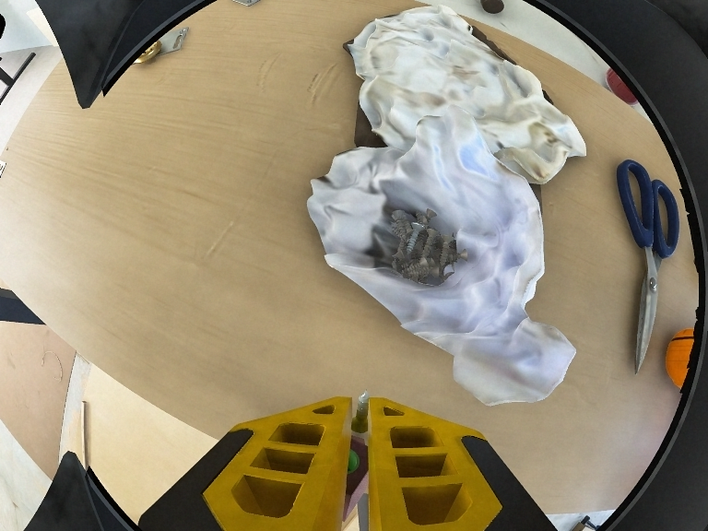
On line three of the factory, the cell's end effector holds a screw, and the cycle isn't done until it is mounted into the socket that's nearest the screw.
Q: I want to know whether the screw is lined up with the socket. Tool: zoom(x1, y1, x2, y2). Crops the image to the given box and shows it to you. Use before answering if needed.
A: zoom(270, 350, 410, 490)
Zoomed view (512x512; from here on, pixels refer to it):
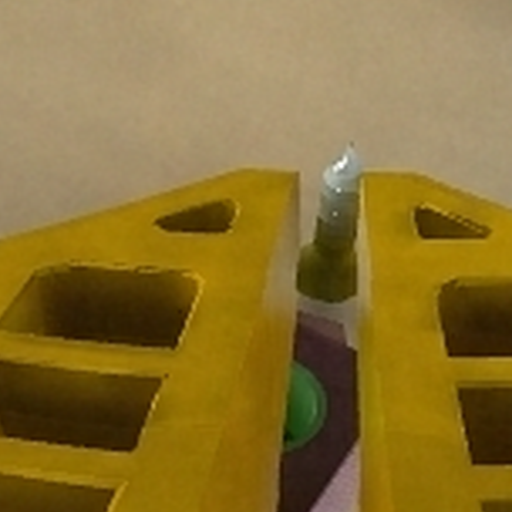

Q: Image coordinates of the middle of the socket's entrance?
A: (259, 401)

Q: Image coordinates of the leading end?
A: (327, 278)

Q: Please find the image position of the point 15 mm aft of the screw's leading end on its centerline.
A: (349, 155)

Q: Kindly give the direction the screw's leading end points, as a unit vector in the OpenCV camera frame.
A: [-0.11, 0.94, 0.32]

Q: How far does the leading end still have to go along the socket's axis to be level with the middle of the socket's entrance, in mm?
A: 16.0 mm

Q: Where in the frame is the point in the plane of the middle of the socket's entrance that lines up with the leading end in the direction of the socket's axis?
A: (303, 385)

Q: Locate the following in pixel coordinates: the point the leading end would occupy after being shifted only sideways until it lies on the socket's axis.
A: (278, 294)

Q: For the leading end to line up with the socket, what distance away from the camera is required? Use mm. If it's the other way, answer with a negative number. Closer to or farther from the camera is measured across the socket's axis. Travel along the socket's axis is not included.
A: -3.0

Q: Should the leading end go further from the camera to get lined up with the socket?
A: no
